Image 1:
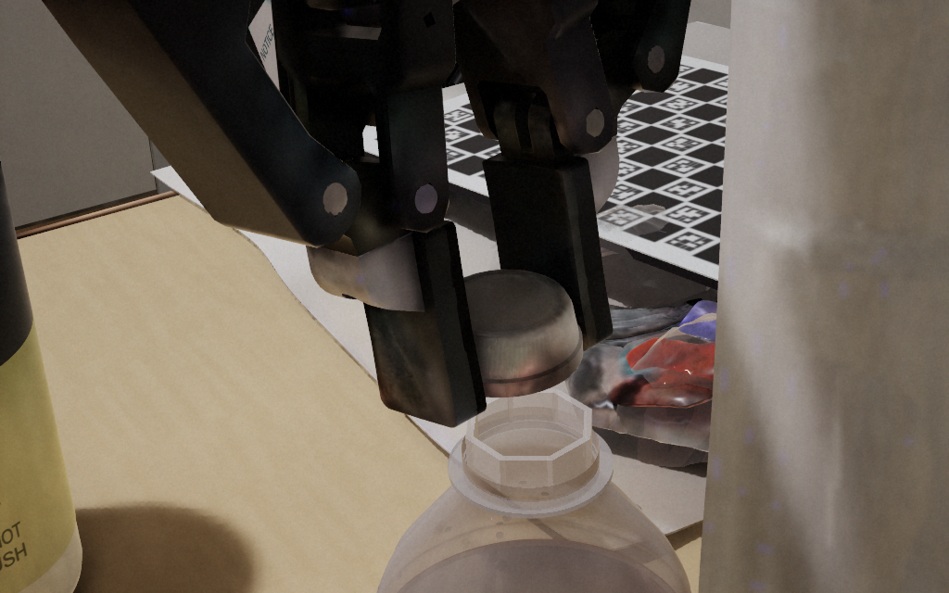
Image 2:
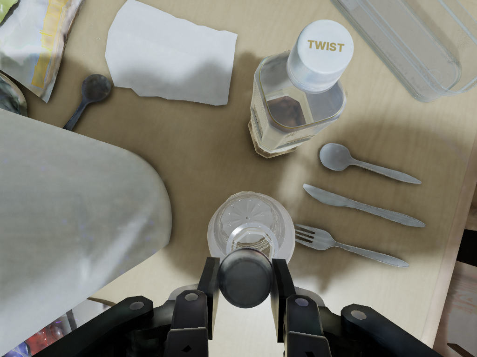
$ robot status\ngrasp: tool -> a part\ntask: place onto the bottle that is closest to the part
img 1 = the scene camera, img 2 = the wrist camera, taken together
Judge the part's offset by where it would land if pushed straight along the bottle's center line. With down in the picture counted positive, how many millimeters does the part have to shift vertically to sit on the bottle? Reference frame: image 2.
-10.1 mm

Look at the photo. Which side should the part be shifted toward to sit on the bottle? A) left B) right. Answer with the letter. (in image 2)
B
